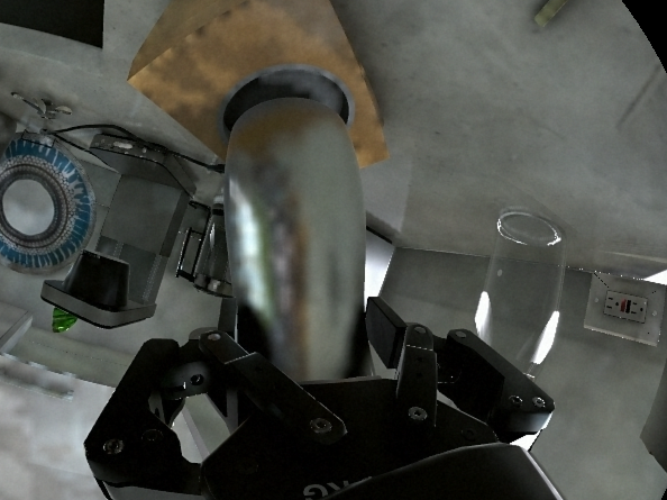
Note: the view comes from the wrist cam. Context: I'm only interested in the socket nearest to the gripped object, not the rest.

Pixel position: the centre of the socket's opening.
(287, 121)

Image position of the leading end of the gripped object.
(289, 136)

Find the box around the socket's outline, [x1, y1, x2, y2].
[223, 69, 348, 161]

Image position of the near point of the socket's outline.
(273, 71)

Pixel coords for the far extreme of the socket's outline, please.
(297, 160)

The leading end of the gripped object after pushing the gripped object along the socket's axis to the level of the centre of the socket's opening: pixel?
(287, 129)

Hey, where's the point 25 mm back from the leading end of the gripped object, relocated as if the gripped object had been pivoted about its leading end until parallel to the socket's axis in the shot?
(295, 163)

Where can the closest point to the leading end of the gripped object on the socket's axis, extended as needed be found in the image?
(289, 127)

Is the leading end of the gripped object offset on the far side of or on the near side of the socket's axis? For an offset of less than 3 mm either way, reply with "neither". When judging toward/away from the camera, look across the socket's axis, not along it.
far side

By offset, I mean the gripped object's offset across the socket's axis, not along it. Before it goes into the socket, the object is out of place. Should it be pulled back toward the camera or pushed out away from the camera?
Pulled back

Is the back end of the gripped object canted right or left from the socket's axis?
left

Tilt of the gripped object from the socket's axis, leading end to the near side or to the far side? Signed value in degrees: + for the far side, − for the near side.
-3.3
